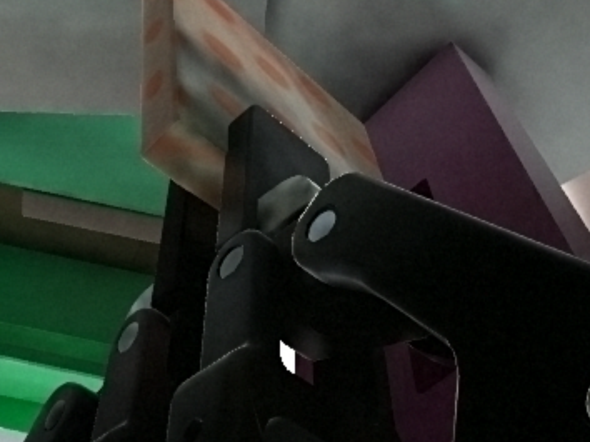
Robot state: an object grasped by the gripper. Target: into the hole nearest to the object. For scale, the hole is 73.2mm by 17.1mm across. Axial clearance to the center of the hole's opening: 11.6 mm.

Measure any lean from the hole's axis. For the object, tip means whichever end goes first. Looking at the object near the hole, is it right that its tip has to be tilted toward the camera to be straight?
Yes

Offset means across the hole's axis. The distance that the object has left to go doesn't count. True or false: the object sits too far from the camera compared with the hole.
True

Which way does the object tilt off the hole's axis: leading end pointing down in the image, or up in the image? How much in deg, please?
3 degrees up

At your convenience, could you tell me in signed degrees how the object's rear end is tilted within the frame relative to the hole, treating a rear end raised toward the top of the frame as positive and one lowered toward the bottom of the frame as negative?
-3°

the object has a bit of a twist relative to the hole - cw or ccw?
cw

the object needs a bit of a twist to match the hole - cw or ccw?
ccw

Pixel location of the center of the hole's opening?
(422,270)

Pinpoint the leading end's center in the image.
(376,217)

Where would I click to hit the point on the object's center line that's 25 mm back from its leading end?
(308,169)

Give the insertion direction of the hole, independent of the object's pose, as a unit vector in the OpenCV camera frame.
[0.77, 0.60, 0.22]

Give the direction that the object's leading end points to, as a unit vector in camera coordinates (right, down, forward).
[0.75, 0.49, 0.45]

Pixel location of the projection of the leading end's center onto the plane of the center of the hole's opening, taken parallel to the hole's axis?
(408,244)

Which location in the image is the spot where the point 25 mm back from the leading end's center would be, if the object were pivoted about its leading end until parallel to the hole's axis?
(303,158)
